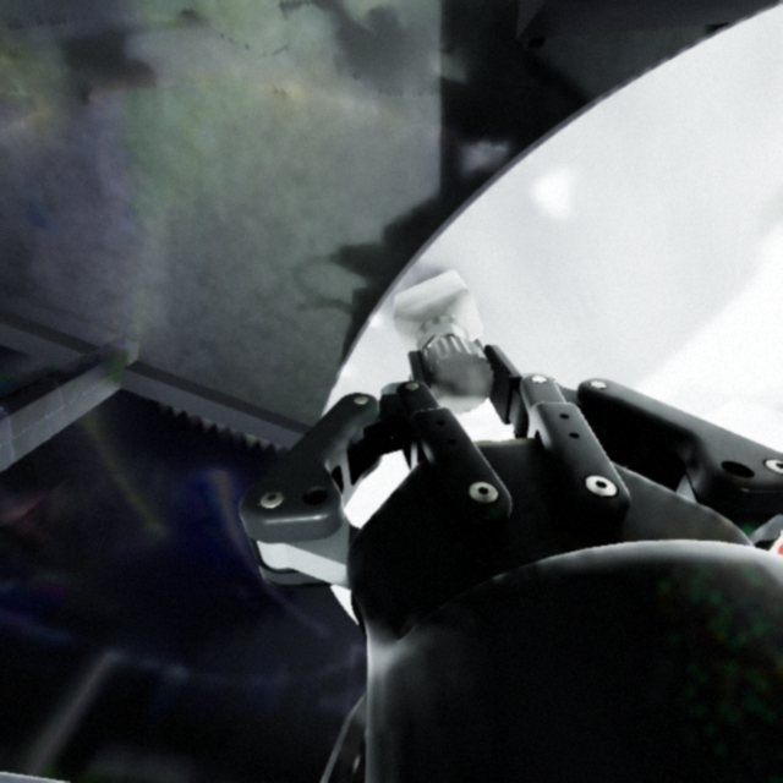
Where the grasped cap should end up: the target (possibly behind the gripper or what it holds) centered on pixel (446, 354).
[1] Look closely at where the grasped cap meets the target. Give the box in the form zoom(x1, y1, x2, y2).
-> zoom(390, 280, 550, 440)
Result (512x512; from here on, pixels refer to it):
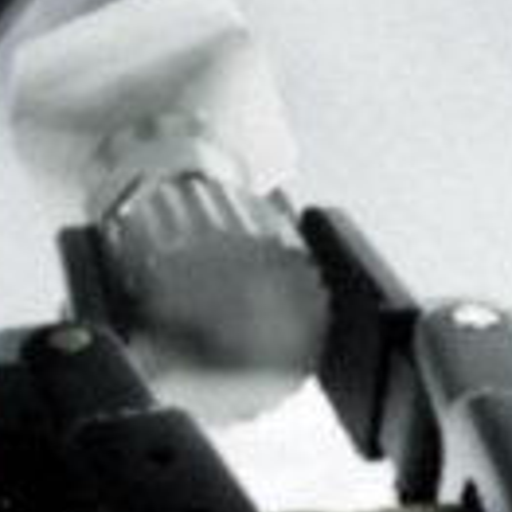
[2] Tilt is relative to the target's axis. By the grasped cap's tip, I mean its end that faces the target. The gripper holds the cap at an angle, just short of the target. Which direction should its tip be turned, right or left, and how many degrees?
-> Right, 4 degrees
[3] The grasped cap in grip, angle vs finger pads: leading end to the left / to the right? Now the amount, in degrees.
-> left, 1 degree
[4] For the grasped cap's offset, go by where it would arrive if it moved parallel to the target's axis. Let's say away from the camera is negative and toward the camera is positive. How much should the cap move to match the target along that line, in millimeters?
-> -4.5 mm
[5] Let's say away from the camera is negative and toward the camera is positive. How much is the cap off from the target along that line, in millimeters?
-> +4.5 mm
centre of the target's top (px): [178, 236]
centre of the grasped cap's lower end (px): [194, 279]
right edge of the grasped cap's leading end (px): [299, 245]
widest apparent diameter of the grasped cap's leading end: 219 px
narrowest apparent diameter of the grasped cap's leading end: 190 px
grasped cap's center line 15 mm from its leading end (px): [214, 323]
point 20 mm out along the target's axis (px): [192, 285]
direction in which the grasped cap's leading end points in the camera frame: [-0.04, -0.48, 0.88]
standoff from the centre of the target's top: 2.68 cm
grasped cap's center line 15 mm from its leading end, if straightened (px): [207, 325]
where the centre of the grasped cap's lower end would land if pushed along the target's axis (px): [174, 212]
